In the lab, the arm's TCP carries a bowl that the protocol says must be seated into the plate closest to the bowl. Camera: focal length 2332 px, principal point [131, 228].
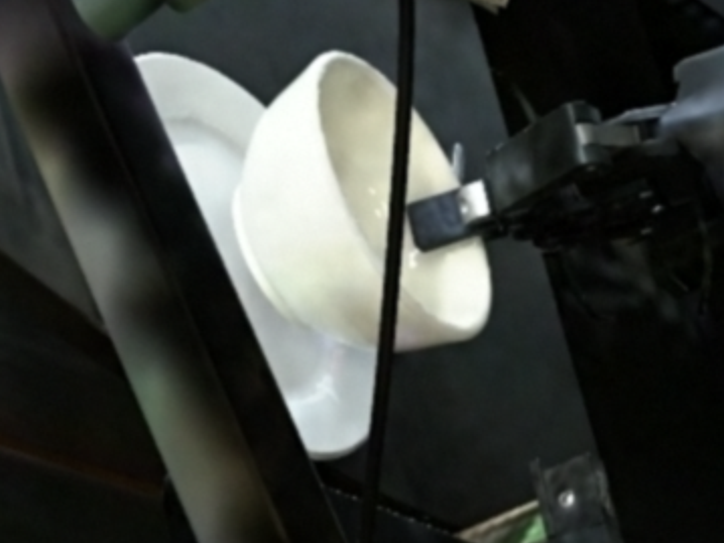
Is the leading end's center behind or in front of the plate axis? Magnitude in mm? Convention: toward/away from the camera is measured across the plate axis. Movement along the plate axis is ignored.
behind, 2.2 mm
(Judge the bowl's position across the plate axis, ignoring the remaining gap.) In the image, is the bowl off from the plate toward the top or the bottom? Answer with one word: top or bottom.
bottom
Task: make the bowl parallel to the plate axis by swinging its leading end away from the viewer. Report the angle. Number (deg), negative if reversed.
4
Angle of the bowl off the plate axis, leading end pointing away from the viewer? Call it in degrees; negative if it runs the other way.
-4
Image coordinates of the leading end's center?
[282, 256]
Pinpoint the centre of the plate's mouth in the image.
[251, 249]
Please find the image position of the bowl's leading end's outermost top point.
[242, 181]
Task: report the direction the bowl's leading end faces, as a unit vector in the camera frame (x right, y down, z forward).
[-0.78, 0.43, 0.45]
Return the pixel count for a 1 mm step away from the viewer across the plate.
1.1
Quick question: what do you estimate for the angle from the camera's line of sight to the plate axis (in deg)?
61 degrees
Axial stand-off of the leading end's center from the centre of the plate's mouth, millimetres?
10.1 mm
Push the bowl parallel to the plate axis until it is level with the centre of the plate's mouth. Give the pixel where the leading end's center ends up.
[264, 266]
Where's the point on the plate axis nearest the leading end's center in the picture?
[269, 238]
